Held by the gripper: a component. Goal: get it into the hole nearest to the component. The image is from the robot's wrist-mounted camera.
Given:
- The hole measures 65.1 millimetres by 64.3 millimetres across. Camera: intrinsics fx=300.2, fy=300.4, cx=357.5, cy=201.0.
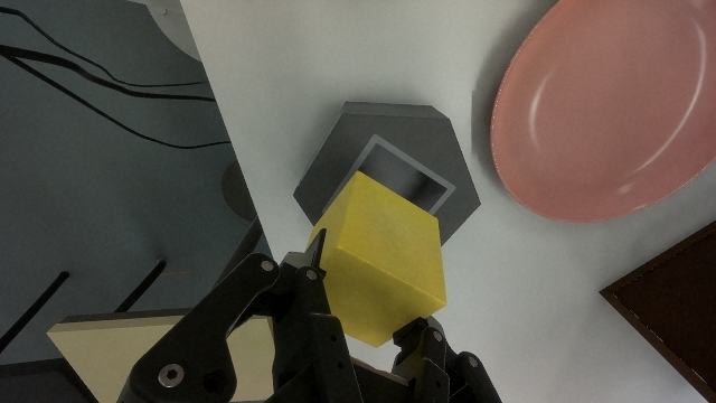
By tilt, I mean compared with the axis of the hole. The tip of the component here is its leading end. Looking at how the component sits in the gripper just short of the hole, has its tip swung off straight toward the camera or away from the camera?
Its tip has swung 10° toward the camera.
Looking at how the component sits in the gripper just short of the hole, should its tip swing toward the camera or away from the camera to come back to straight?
Its tip should swing 10° away from the camera.
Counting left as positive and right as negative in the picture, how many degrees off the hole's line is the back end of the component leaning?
9°
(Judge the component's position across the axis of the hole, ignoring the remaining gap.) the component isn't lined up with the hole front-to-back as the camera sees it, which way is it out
forward, toward the camera
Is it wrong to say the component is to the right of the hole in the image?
Yes
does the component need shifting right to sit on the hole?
yes
